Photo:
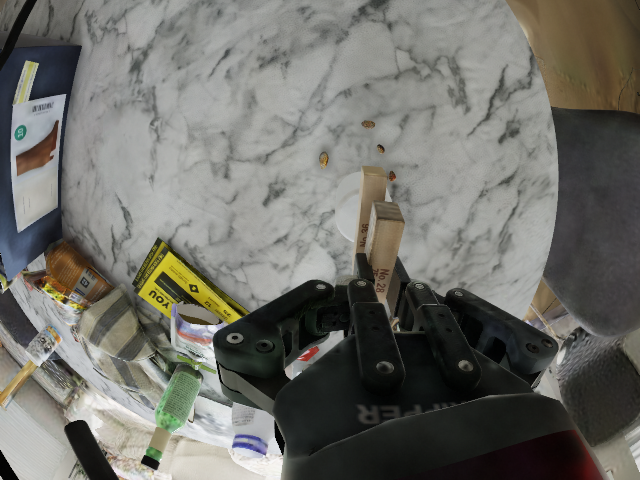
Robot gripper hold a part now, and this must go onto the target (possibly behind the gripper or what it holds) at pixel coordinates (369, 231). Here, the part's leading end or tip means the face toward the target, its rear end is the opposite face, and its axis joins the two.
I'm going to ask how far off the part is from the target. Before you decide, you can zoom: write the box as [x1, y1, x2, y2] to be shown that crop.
[260, 130, 460, 330]
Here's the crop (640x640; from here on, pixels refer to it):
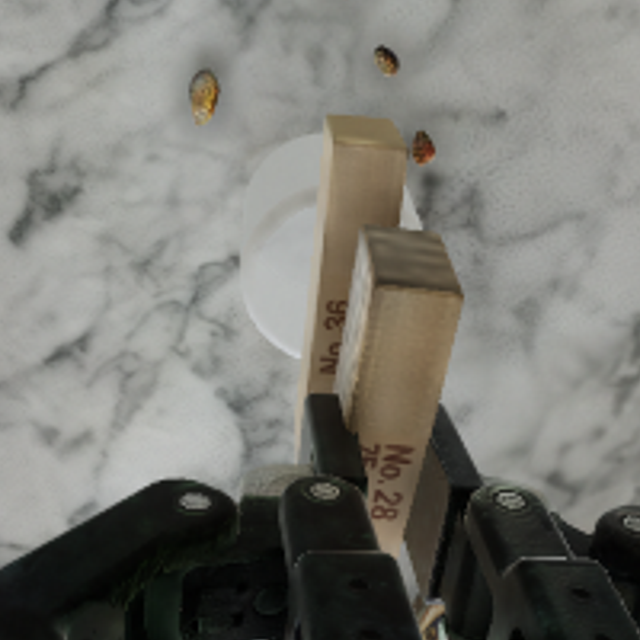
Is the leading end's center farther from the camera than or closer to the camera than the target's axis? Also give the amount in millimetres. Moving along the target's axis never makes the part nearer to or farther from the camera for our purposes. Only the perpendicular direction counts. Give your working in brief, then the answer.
Leading end at (367, 403), target at (350, 325)
Gap along the axis ≈ 12.1 mm
Pushed straight on, it lands at (362, 373)
Its miss has a component of 49.3 px farther from the camera
Scale that way ≈ 4.36 px/mm
Offset = 49.3 / 4.36 = 11.3 mm
=> Farther, 11.3 mm
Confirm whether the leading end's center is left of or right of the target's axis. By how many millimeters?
Right, 0.8 mm
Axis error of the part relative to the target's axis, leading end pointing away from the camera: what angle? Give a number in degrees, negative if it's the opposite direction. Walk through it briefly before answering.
Leading end at (367, 403)
20 mm back along its center line: (375, 466)
If it were straight, that would be at (376, 461)
The difference has a component of 4.7 px farther from the camera
At about 4.64 px/mm, that's 4.7 / 4.64 = 1.0 mm
Its rear end leans asin(1.0 / 20) = 3° that way, so its leading end points closer to the camera
=> -3
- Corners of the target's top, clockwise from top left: (331, 139), (413, 147), (362, 481), (293, 476)
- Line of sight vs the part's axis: 34°
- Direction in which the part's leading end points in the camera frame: [0.08, -0.51, 0.86]
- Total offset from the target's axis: 11.4 mm
